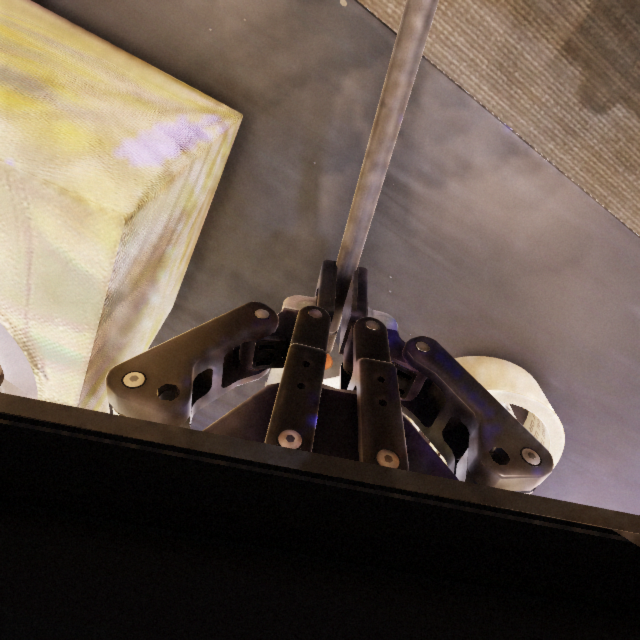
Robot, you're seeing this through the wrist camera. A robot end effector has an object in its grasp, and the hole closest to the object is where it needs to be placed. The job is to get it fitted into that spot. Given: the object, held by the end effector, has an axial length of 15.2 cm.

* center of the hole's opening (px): (319, 358)
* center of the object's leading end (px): (322, 348)
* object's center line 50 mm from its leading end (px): (346, 266)
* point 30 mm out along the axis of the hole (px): (337, 317)
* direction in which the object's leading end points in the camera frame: [-0.20, 0.74, 0.64]
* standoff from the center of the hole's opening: 3 mm
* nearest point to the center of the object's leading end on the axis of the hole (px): (320, 355)
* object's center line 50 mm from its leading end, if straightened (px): (356, 274)
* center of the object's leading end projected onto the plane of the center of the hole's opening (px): (321, 351)
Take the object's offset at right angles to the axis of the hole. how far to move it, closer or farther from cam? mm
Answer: closer, 5 mm
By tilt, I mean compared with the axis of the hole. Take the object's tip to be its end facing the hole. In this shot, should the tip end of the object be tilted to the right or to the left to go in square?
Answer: It should be tilted to the left.
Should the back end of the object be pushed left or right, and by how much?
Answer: Right, 6°
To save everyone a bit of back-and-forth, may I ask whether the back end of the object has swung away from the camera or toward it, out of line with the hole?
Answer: Away
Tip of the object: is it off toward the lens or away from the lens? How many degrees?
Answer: Toward the lens, 3°
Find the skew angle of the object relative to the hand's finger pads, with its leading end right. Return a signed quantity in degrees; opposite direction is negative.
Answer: 0
